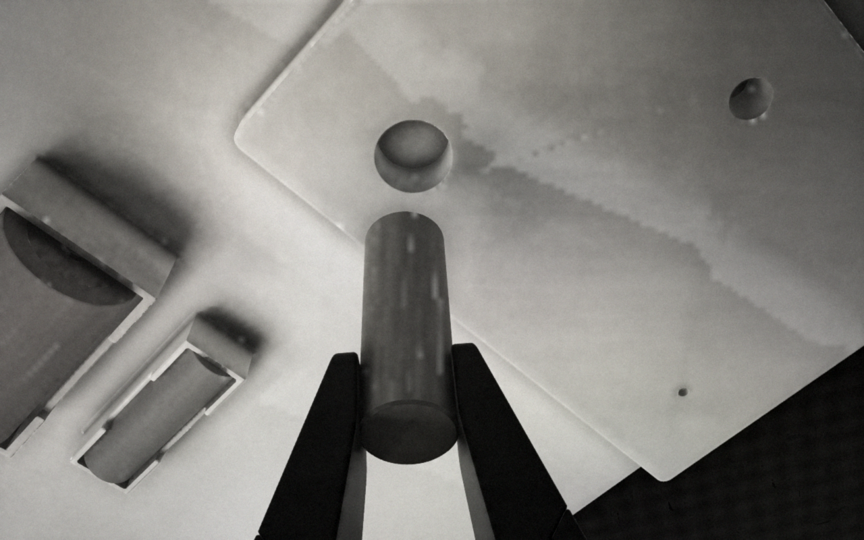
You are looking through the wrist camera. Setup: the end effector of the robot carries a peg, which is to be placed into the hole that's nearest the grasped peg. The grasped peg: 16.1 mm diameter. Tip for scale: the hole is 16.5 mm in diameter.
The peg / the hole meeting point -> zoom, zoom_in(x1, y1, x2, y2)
zoom_in(110, 10, 570, 470)
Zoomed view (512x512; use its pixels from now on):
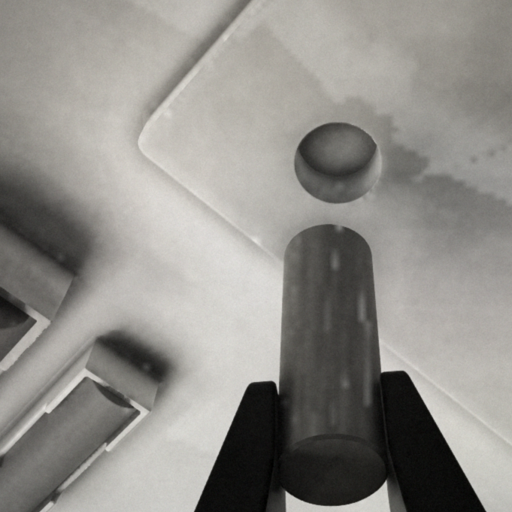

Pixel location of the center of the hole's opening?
[338, 164]

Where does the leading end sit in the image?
[327, 258]

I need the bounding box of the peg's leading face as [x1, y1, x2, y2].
[284, 222, 371, 291]

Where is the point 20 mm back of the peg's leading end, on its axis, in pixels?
[329, 332]

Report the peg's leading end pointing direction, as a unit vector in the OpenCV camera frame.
[-0.04, -0.65, 0.76]

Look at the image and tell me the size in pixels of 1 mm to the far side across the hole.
4.8

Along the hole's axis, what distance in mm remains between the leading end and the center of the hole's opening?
19.2 mm

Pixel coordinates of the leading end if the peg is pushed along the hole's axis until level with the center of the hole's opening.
[327, 213]

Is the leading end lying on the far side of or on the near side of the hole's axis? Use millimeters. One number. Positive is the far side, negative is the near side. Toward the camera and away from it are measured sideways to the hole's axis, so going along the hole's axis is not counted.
10.6

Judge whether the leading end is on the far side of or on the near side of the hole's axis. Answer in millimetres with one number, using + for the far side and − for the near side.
10.6

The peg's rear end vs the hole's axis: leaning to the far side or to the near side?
far side

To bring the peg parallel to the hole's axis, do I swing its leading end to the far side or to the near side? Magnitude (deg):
10° to the far side

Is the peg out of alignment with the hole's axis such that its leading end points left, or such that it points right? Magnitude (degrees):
1° left

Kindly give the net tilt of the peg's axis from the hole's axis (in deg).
10
